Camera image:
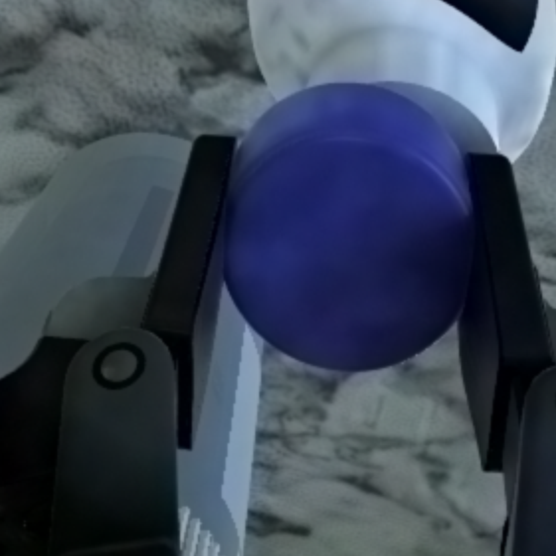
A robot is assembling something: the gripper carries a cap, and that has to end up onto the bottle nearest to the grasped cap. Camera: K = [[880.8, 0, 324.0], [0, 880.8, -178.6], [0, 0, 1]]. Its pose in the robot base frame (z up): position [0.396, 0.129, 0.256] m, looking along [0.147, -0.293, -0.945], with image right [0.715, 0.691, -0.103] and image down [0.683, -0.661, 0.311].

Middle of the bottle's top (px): (394, 174)
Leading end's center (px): (349, 197)
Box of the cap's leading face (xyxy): [229, 81, 469, 308]
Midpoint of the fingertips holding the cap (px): (349, 186)
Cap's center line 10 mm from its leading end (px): (348, 234)
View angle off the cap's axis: 31 degrees
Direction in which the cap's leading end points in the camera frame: [0.04, -0.14, 0.99]
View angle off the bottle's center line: 40 degrees
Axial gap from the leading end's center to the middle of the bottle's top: 4.5 mm
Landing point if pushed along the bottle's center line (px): (351, 178)

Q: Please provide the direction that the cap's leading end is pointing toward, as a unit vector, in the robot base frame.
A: [0.08, -0.17, -0.98]

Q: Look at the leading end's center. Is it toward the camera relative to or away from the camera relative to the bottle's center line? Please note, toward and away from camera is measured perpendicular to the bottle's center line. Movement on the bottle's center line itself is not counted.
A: Away

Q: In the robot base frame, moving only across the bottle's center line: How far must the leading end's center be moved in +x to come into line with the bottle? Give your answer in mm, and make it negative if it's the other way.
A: 4.2

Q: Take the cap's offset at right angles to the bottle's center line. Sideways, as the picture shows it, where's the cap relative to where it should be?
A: Too far left

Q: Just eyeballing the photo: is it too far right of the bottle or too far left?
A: It's too far left.

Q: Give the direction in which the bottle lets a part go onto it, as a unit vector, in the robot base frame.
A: [0.00, 0.00, -1.00]

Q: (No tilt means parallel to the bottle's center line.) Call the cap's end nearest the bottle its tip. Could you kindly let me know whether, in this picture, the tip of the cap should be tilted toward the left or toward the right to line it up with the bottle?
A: The tip should be tilted toward the right.

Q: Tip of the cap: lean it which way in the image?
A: Right

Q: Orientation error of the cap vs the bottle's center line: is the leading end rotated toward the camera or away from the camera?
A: Away
